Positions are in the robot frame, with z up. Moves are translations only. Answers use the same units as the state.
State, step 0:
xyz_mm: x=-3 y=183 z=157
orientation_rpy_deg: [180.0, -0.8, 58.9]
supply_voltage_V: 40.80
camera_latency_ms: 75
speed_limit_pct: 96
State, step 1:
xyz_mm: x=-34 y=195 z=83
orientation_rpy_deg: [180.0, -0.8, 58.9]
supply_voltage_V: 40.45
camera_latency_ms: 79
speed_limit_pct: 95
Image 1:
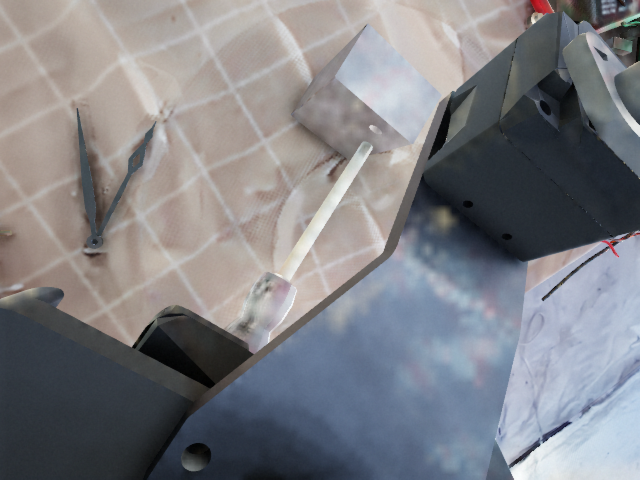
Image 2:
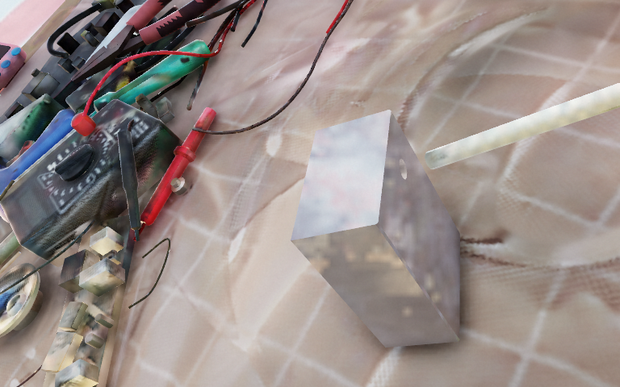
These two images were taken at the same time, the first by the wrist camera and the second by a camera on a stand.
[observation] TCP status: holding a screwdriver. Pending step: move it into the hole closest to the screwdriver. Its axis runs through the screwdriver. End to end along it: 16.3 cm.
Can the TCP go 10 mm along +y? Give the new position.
x=-34 y=205 z=83
